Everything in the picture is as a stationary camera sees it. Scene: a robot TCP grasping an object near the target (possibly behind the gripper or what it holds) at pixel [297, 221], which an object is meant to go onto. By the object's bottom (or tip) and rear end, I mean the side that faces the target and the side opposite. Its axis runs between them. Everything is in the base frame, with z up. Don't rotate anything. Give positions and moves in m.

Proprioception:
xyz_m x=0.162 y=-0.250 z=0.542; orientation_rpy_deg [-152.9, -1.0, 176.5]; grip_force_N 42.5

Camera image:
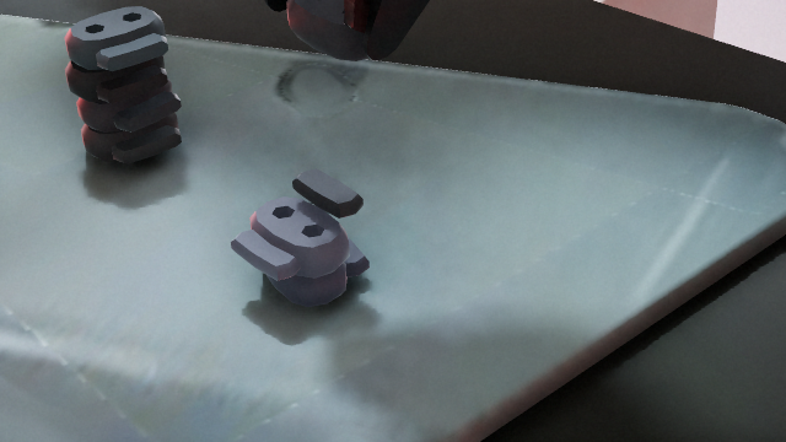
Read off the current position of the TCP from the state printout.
x=0.162 y=-0.250 z=0.542
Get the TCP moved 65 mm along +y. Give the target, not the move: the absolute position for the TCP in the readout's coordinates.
x=0.162 y=-0.185 z=0.542
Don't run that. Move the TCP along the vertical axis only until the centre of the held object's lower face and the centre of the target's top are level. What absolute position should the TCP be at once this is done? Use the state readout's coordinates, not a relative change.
x=0.162 y=-0.250 z=0.507
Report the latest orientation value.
[-152.9, -1.0, 176.5]
